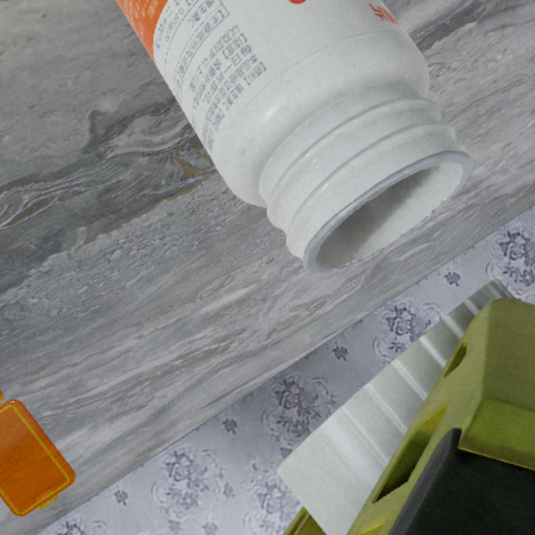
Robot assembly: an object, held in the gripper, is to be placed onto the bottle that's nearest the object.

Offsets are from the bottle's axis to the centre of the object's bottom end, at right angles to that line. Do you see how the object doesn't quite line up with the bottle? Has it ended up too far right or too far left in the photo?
It's ended up too far left.
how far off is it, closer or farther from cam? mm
closer, 18 mm
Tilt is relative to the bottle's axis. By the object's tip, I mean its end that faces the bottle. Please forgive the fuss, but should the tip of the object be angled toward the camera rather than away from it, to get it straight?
No
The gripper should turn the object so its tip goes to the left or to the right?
So the tip goes to the right.
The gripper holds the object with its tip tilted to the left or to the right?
The tip is tilted to the left.
